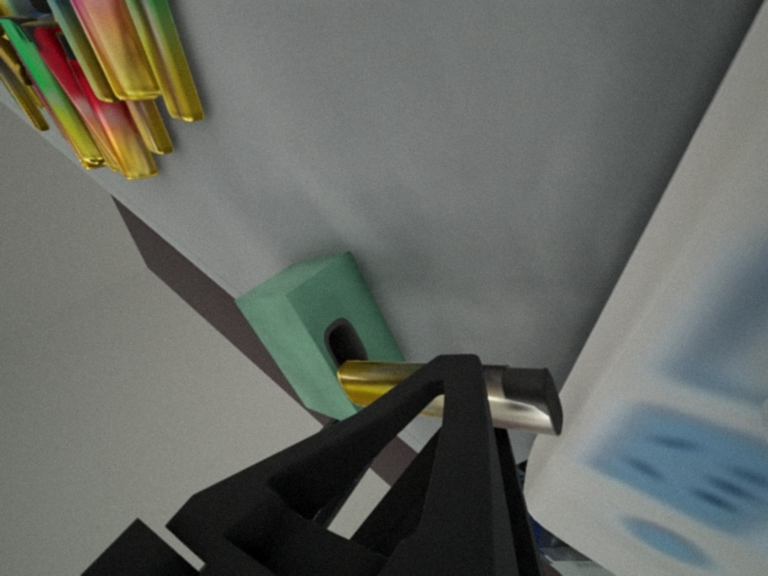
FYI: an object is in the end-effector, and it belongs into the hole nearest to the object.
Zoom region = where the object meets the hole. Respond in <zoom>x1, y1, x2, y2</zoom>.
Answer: <zoom>220, 260, 420, 460</zoom>
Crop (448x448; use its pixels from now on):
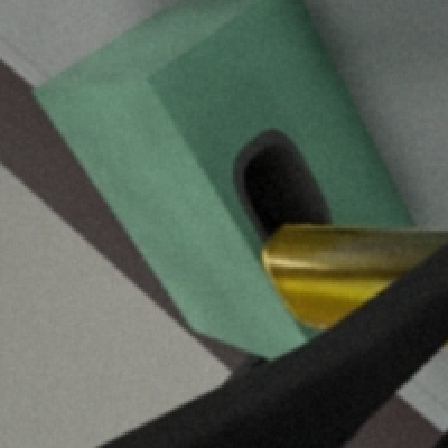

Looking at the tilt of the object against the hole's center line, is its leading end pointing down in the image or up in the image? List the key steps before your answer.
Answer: Leading end at (290, 275)
20 mm back along its center line: (369, 282)
If it were straight, that would be at (362, 292)
The difference has a component of 10.7 px up in the image
At about 5.99 px/mm, that's 10.7 / 5.99 = 1.8 mm
Its tail end leans asin(1.8 / 20) = 5° that way, so its leading end points down in the image
So: down

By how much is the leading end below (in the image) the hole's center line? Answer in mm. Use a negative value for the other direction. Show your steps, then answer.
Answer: Leading end at (290, 275), hole at (285, 202)
Gap along the axis ≈ 6.8 mm
Pushed straight in, it lands at (269, 270)
Its miss has a component of 70.0 px down in the image
Scale that way ≈ 5.09 px/mm
Offset = 70.0 / 5.09 = 13.8 mm
So: 13.8

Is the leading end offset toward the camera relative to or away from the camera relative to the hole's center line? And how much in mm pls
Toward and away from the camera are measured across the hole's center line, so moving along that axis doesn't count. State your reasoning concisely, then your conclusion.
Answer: Leading end at (290, 275), hole at (285, 202)
Gap along the axis ≈ 6.8 mm
Pushed straight in, it lands at (269, 270)
Its miss has a component of 2.4 px toward the camera
Scale that way ≈ 3.88 px/mm
Offset = 2.4 / 3.88 = 0.6 mm
So: toward, 0.6 mm

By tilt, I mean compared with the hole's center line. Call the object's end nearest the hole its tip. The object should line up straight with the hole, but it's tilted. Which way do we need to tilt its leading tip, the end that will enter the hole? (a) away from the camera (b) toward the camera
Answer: a

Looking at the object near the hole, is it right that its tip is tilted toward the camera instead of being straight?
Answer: Yes
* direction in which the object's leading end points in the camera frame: [-0.75, 0.13, 0.64]
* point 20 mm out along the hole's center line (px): (352, 210)
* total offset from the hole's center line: 13.8 mm
